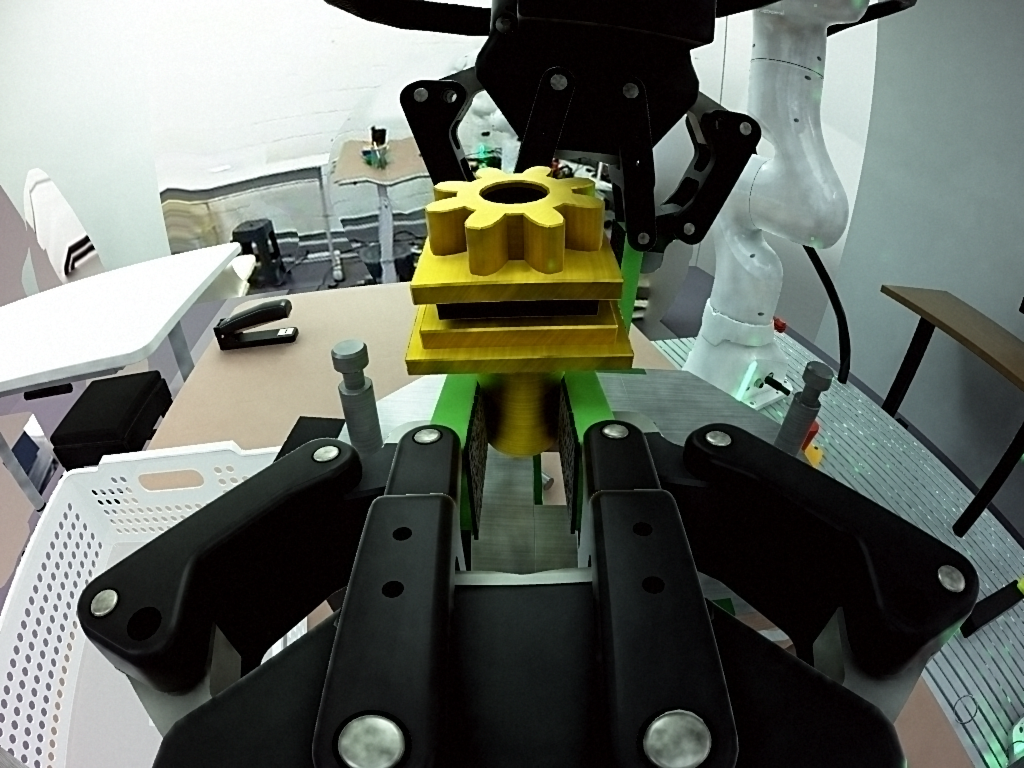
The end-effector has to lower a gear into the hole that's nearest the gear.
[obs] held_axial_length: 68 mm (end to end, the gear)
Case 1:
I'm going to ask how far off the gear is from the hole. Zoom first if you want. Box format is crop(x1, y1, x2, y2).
crop(250, 160, 730, 640)
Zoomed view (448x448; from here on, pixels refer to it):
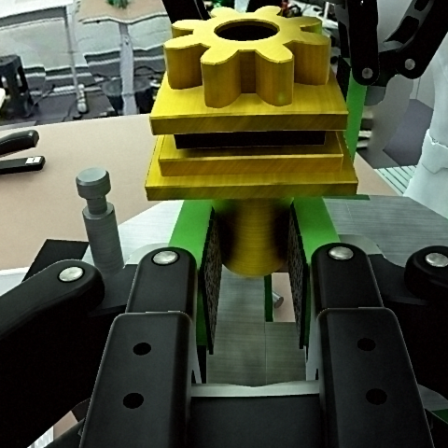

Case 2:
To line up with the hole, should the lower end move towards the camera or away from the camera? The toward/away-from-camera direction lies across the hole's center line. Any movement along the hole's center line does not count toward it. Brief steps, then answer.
Lower end at (253, 248), hole at (319, 279)
Gap along the axis ≈ 13.3 mm
Pushed straight in, it lands at (251, 280)
Its miss has a component of 8.8 px towards the camera
Scale that way ≈ 2.08 px/mm
Offset = 8.8 / 2.08 = 4.2 mm
Final answer: Away

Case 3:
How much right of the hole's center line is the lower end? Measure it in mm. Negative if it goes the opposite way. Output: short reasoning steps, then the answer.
Lower end at (253, 248), hole at (319, 279)
Gap along the axis ≈ 13.3 mm
Pushed straight in, it lands at (251, 280)
Its miss has a component of 66.6 px left
Scale that way ≈ 3.06 px/mm
Offset = 66.6 / 3.06 = 21.8 mm
Final answer: -21.8

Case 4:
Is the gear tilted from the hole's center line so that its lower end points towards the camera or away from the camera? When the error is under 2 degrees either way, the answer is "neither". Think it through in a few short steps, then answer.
If it were straight, the gear would be seen about 51° from end-on
It's seen about 39° from end-on
Its tail end leans 51 - 39 = 12° towards the camera, so its lower end points away from the camera
Final answer: Away

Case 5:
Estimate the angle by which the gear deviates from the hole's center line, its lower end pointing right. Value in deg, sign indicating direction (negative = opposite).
2

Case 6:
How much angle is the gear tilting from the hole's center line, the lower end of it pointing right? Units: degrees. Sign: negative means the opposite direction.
2

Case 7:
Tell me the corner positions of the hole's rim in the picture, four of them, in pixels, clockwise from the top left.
(262, 243), (360, 246), (383, 320), (265, 320)

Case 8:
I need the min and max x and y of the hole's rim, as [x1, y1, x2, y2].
[262, 243, 383, 320]

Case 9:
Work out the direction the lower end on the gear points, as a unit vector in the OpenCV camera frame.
[0.04, 0.70, 0.71]

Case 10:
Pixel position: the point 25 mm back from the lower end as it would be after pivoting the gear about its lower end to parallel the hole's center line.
(258, 176)

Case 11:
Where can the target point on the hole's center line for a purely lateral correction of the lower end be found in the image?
(325, 248)
